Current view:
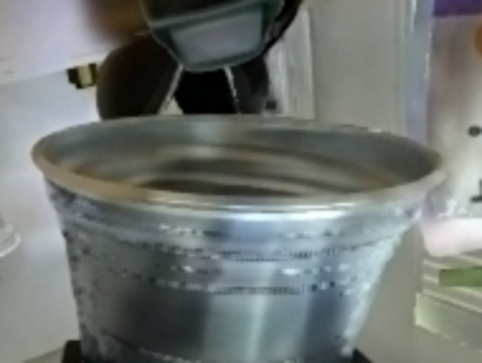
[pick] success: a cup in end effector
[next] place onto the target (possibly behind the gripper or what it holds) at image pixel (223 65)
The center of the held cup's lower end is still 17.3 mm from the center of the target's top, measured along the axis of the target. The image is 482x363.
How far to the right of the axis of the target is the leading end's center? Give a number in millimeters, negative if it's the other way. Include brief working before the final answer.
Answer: Leading end at (225, 140), target at (223, 65)
Gap along the axis ≈ 17.3 mm
Pushed straight on, it lands at (215, 66)
Its miss has a component of 8.1 px to the left
Scale that way ≈ 4.43 px/mm
Offset = 8.1 / 4.43 = 1.8 mm
Answer: -1.8
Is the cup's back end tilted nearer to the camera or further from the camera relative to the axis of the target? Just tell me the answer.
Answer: further
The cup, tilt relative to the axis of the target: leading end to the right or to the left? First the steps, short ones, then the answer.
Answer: Leading end at (225, 140)
50 mm back along its center line: (210, 314)
If it were straight, that would be at (250, 316)
The difference has a component of 39.1 px to the left
At about 3.5 px/mm, that's 39.1 / 3.5 = 11.2 mm
Its back end leans asin(11.2 / 50) = 13° that way, so its leading end points to the right
Answer: right
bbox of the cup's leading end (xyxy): [32, 112, 449, 199]
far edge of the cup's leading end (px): (224, 113)
